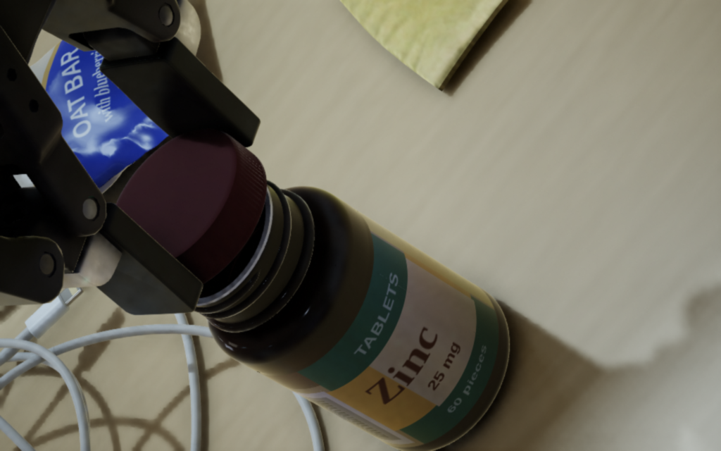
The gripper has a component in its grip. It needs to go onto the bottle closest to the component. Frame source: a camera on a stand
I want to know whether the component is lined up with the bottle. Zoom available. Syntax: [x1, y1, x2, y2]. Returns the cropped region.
[80, 110, 320, 350]
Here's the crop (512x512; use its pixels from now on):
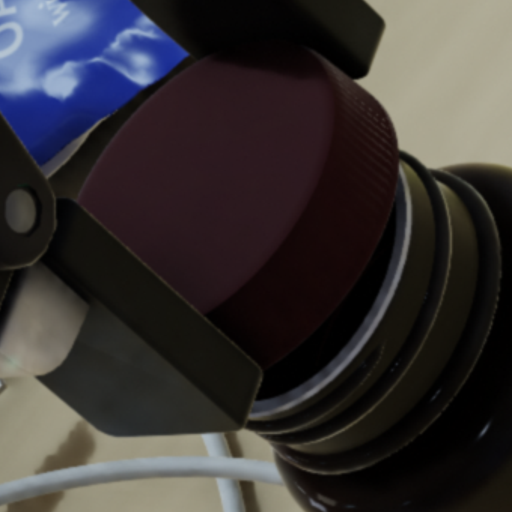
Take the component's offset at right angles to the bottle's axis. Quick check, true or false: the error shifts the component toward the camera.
False
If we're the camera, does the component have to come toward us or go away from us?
toward us
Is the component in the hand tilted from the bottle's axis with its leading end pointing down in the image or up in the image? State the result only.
down
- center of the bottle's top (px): [291, 270]
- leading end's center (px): [256, 238]
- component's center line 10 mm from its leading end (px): [198, 191]
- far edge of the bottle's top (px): [210, 222]
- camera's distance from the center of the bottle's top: 65.6 cm
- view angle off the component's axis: 55.7°
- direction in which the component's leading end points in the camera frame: [0.60, 0.52, 0.60]
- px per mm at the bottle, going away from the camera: 5.4
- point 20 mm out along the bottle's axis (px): [166, 197]
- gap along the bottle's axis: 4.3 mm
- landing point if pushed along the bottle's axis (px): [283, 254]
